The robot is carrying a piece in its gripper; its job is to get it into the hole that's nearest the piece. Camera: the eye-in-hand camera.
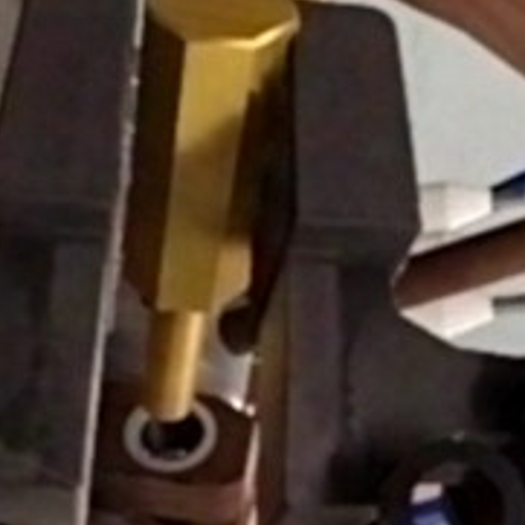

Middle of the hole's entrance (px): [170, 433]
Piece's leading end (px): [165, 403]
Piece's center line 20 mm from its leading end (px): [185, 266]
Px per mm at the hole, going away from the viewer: 8.2
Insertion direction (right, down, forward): [0.11, 0.79, 0.60]
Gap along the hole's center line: 5.1 mm
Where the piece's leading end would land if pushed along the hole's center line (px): [170, 433]
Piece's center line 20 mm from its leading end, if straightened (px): [143, 262]

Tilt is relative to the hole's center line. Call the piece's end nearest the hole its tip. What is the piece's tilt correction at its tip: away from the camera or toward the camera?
The tip needs 2° toward the camera.

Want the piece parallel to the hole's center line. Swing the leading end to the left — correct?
No

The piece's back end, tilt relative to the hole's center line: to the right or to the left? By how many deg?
9° right
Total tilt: 10°
